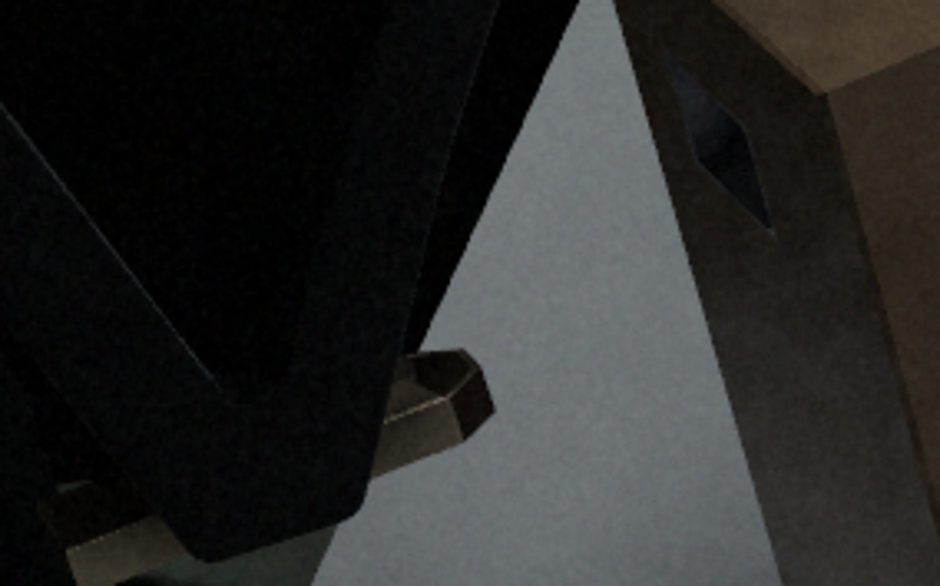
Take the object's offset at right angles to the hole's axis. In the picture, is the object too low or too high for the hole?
It's too low in the picture.
